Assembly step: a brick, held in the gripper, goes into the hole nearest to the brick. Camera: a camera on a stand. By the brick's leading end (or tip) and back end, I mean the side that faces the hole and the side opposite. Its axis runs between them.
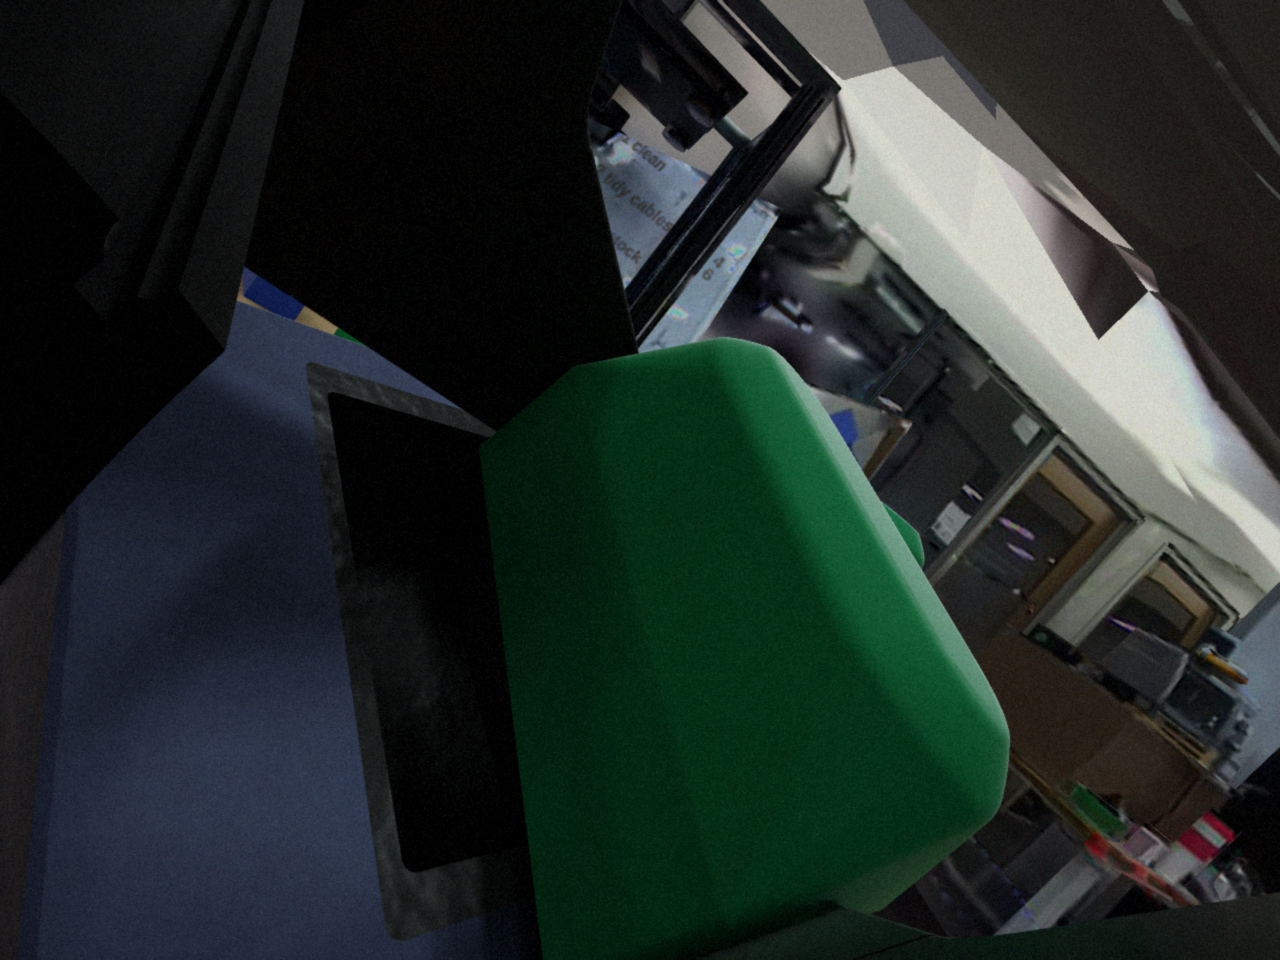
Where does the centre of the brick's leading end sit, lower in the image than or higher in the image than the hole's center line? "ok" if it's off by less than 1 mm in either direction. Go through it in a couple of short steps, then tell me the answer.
Leading end at (596, 674), hole at (470, 591)
Gap along the axis ≈ 9.1 mm
Pushed straight in, it lands at (552, 706)
Its miss has a component of 140.6 px down in the image
Scale that way ≈ 7.4 px/mm
Offset = 140.6 / 7.4 = 19.0 mm
So: lower
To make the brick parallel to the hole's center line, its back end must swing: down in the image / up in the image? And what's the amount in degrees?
5 degrees up
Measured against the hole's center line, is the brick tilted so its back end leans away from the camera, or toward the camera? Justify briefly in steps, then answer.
Leading end at (596, 674)
30 mm back along its center line: (793, 555)
If it were straight, that would be at (775, 543)
The difference has a component of 8.2 px away from the camera
At about 3.41 px/mm, that's 8.2 / 3.41 = 2.4 mm
Its back end leans asin(2.4 / 30) = 5° that way, so its leading end points toward the camera
So: away
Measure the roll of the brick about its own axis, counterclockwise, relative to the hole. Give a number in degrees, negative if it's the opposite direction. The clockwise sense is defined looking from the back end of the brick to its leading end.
-9
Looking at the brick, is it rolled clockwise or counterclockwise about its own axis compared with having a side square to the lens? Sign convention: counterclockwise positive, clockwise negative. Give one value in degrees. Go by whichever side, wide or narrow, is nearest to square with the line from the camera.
-29
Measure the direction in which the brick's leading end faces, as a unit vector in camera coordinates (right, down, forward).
[-0.75, 0.55, 0.37]
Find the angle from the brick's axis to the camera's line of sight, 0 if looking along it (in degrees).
57
